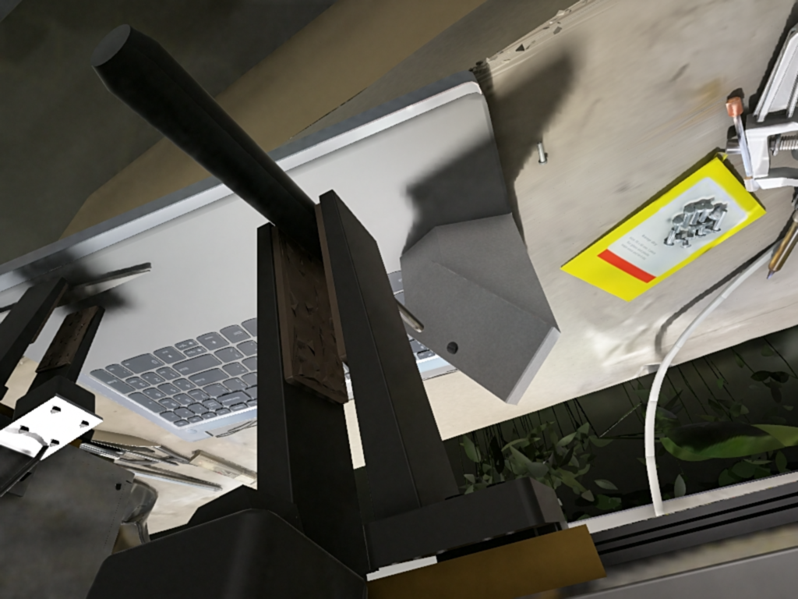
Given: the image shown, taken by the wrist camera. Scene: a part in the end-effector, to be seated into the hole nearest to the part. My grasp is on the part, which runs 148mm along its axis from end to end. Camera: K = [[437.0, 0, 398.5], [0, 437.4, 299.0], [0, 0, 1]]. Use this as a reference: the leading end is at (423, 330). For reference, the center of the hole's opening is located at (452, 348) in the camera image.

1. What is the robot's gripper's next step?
Swing the part's tail end 9 degrees toward the bottom of the picture and 3 degrees further from the camera, pivoting on its leading end. Shift the part 2.3 mm toward the bottom of the picture and 6.5 mm nearer to the camera. Then guide it straight in.
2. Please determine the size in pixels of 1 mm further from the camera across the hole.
1.9
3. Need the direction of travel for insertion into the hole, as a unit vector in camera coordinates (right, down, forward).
[0.50, 0.25, 0.83]
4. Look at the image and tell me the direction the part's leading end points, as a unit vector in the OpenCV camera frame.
[0.39, 0.38, 0.84]
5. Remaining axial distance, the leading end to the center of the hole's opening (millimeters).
21.1 mm
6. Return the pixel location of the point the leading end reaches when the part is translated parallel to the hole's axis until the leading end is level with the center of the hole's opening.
(442, 339)
